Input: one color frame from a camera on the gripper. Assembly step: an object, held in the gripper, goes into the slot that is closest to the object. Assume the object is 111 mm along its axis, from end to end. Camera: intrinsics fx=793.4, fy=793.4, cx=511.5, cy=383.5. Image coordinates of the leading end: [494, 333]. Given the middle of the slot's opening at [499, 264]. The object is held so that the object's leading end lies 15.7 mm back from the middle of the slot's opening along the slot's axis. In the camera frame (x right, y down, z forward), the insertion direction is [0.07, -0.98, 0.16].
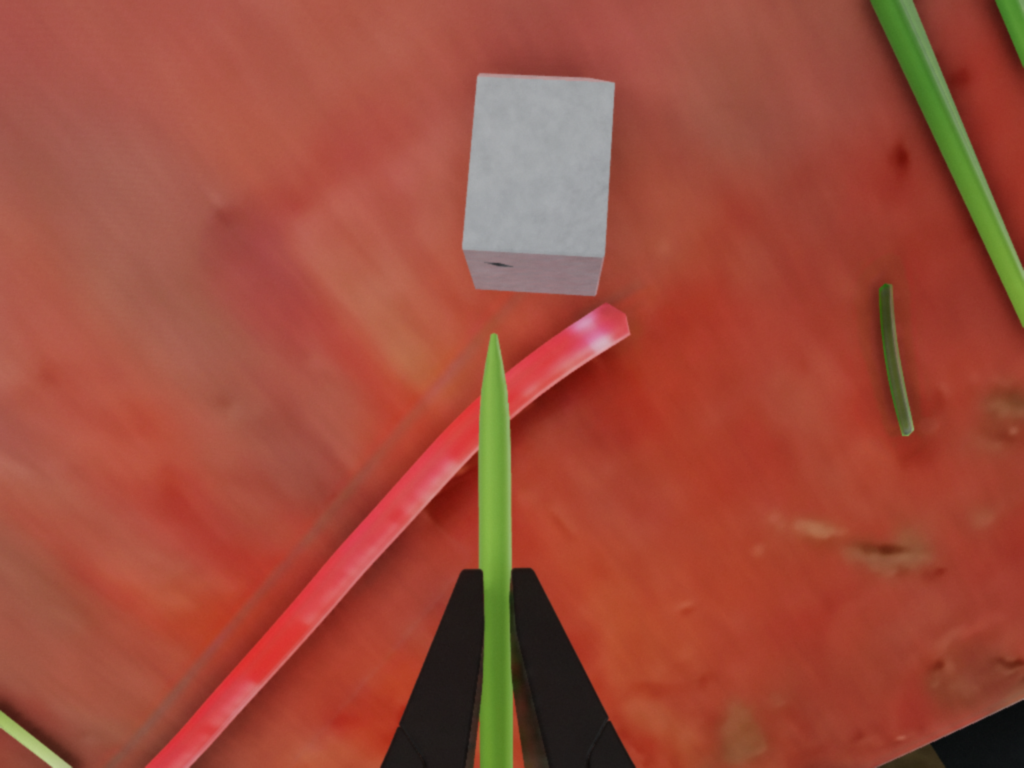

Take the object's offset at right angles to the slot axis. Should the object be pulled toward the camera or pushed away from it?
pushed
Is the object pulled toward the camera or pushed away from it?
pulled
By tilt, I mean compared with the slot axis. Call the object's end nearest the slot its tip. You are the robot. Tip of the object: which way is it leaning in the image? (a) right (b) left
b
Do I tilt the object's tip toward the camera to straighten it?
Yes.
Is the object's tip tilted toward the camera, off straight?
No.
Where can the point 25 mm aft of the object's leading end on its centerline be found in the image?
[494, 452]
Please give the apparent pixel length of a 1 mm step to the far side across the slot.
1.4
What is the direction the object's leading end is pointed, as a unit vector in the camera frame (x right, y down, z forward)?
[-0.01, -0.98, 0.20]
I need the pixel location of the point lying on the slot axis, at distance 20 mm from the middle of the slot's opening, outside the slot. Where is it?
[492, 355]
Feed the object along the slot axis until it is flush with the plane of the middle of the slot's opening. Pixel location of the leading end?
[499, 261]
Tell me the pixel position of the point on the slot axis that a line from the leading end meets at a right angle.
[493, 335]
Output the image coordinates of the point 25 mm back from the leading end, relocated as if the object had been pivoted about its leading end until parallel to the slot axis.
[484, 452]
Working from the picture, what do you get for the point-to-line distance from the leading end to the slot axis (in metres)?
0.0024
